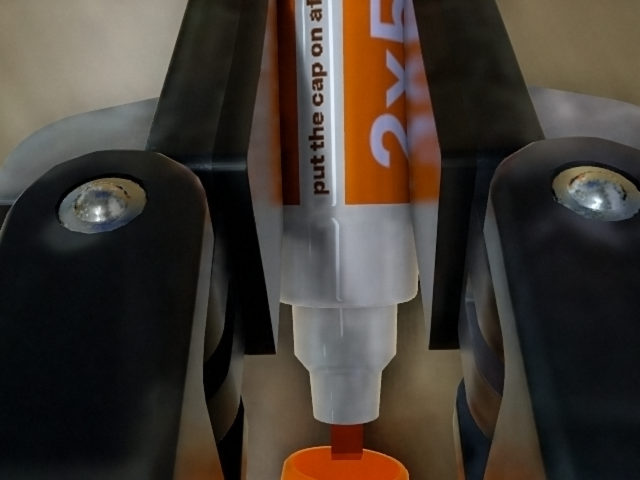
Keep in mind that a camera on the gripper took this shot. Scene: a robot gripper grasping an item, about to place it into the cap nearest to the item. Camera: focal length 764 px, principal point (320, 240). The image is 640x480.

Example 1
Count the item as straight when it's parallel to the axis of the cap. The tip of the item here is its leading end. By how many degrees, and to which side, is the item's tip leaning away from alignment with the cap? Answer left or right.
5 degrees, right
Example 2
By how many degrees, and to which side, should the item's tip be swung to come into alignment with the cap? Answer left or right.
5 degrees, left
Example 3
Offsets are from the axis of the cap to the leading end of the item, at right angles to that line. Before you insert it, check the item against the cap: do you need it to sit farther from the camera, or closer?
Farther
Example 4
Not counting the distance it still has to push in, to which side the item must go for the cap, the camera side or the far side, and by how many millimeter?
To the far side, 5.2 mm.
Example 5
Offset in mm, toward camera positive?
5.2 mm
